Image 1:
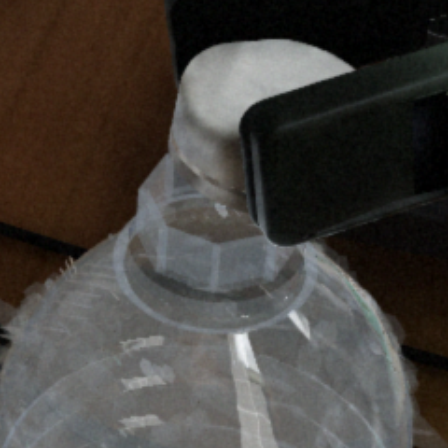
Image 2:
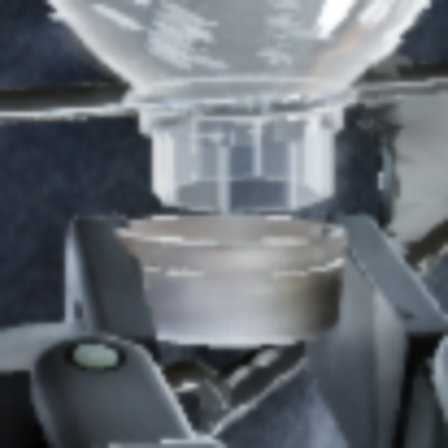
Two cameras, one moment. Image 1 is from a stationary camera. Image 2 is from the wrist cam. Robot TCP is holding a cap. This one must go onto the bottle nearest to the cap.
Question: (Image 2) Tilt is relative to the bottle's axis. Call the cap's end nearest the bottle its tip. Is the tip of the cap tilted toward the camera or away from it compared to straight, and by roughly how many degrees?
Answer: Away from the camera, 6°
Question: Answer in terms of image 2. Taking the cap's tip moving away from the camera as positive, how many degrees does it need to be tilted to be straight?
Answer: -6°
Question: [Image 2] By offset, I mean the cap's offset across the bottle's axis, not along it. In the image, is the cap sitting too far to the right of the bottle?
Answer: No
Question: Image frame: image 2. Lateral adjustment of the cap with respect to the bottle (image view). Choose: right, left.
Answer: Right
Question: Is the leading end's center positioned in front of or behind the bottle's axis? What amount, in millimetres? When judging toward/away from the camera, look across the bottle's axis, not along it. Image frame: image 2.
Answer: in front, 9 mm
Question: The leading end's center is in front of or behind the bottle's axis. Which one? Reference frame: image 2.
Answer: in front
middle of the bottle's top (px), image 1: (220, 195)
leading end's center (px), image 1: (267, 157)
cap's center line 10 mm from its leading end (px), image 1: (278, 100)
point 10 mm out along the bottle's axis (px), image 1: (224, 141)
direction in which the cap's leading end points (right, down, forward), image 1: [-0.12, 0.78, 0.61]
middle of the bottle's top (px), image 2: (242, 193)
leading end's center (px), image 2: (230, 228)
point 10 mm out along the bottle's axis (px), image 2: (242, 268)
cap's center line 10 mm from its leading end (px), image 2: (228, 308)
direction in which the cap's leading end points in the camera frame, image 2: [0.00, -1.00, -0.03]
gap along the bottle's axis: 3 mm
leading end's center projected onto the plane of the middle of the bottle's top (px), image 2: (229, 208)
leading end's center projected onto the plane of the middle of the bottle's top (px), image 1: (266, 171)
